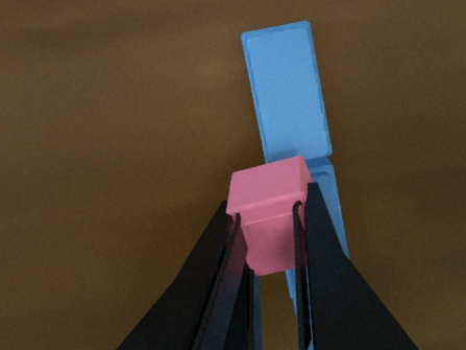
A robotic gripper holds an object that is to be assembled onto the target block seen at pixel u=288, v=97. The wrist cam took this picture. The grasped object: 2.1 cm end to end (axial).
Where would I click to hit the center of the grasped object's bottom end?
(278, 192)

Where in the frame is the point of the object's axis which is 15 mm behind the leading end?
(276, 229)

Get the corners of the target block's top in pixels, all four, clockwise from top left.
(244, 36), (307, 24), (330, 155), (270, 167)

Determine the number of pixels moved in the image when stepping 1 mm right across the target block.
3.5

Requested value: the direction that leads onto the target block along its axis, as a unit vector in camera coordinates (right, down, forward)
[-0.04, -0.16, 0.99]

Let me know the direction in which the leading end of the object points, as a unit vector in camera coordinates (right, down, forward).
[0.03, -0.52, 0.85]

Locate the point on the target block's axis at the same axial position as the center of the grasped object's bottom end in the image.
(290, 101)

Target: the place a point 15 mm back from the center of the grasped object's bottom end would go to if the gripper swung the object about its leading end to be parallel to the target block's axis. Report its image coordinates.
(280, 209)

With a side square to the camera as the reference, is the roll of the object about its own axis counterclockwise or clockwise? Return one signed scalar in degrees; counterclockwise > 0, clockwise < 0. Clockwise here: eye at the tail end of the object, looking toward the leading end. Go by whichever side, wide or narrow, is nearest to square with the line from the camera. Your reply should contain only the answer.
20.2

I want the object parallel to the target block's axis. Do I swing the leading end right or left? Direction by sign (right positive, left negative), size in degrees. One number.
-3.6

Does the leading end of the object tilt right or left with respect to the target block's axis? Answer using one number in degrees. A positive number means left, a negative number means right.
-3.6

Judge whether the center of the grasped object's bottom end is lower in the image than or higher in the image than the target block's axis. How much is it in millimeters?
24.7 mm lower

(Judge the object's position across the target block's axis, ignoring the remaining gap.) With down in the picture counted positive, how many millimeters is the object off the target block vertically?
24.7 mm

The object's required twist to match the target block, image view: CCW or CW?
CW

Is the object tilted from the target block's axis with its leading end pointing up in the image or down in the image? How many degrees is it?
22.0° up

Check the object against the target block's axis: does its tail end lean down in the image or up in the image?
Down
